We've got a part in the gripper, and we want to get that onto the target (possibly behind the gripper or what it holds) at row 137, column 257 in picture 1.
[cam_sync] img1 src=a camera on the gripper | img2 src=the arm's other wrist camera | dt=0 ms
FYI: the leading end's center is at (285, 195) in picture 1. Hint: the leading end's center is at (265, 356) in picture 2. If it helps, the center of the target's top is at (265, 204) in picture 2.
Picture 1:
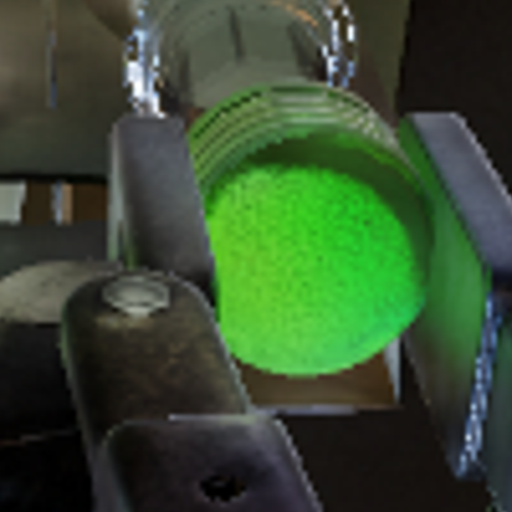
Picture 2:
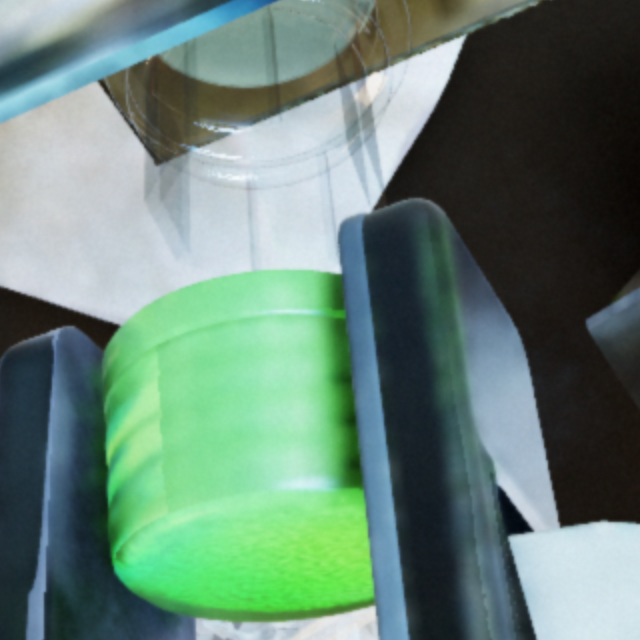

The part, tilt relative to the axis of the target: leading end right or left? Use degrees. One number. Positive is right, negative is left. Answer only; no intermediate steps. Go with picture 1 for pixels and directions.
-4
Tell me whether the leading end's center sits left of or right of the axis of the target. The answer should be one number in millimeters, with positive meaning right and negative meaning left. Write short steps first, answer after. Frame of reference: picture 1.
Leading end at (285, 195), target at (257, 137)
Gap along the axis ≈ 15.2 mm
Pushed straight on, it lands at (270, 128)
Its miss has a component of 14.9 px right
Scale that way ≈ 8.84 px/mm
Offset = 14.9 / 8.84 = 1.7 mm
Answer: +1.7
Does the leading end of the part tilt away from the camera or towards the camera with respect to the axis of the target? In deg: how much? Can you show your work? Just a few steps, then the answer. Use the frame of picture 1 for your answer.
Leading end at (285, 195)
10 mm back along its center line: (301, 231)
If it were straight, that would be at (296, 246)
The difference has a component of 12.5 px towards the camera
At about 8.52 px/mm, that's 12.5 / 8.52 = 1.5 mm
Its rear end leans asin(1.5 / 10) = 9° that way, so its leading end points away from the camera
Answer: 9 degrees away
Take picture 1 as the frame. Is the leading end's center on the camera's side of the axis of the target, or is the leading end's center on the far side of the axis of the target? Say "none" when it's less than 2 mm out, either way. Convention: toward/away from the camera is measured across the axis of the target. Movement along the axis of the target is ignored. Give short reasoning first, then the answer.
Picture 1: leading end at (285, 195), target at (257, 137)
Picture 2: leading end at (265, 356), target at (265, 204)
Let g be the gap along the axis, d the offset away from picture 1's camera, and s the offset to the right in picture 1
s ≈ 1.7 mm
In picture 1 it looks 6.6 mm out along the axis: 0.48 g + 0.88 d - 0.01 s = 6.6
In picture 2 it looks 11.9 mm out along the axis: 0.71 g - 0.56 d + 0.43 s = 11.9
Solving: g = 15.1 mm, d = -0.7 mm
Answer: none
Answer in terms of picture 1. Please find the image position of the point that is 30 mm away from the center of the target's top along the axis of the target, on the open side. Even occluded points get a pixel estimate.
(286, 282)
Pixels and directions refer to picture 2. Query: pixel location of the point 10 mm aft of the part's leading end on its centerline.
(276, 472)
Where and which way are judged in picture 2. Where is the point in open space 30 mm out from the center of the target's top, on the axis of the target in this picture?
(287, 503)
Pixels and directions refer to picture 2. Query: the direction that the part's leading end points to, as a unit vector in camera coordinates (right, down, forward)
[-0.05, -0.84, 0.54]
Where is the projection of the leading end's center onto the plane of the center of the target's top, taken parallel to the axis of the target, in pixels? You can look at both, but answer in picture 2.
(256, 219)
